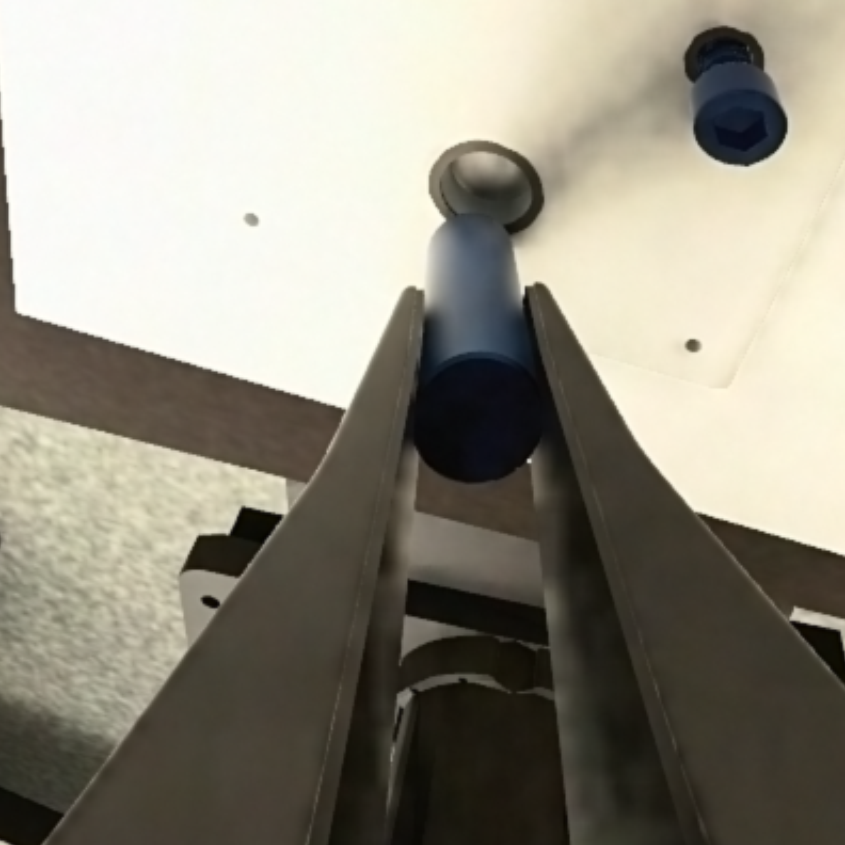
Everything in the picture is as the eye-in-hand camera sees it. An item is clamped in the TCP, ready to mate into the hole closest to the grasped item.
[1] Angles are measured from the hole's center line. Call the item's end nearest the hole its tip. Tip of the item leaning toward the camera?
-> No
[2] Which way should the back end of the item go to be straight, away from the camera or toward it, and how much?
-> Away from the camera, 24 degrees.
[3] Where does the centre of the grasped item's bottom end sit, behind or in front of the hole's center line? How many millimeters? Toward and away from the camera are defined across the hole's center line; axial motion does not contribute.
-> 11 mm behind
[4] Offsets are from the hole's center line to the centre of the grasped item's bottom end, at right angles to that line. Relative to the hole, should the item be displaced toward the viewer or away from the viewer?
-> Toward the viewer
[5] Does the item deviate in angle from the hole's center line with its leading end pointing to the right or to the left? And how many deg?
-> 7 degrees left
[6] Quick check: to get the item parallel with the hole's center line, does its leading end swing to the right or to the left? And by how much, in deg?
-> 7 degrees right
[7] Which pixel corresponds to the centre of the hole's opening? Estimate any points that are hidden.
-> (485, 191)
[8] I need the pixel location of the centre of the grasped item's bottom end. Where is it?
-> (470, 254)
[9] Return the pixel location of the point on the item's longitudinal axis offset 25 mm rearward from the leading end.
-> (473, 318)
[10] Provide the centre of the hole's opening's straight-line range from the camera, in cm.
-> 14.2 cm
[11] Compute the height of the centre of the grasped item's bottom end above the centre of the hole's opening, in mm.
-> 5
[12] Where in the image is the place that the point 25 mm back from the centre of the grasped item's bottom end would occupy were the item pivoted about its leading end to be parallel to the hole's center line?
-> (437, 370)
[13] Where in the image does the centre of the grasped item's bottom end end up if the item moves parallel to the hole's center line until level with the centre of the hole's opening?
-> (475, 235)
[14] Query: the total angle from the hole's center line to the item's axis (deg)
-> 24
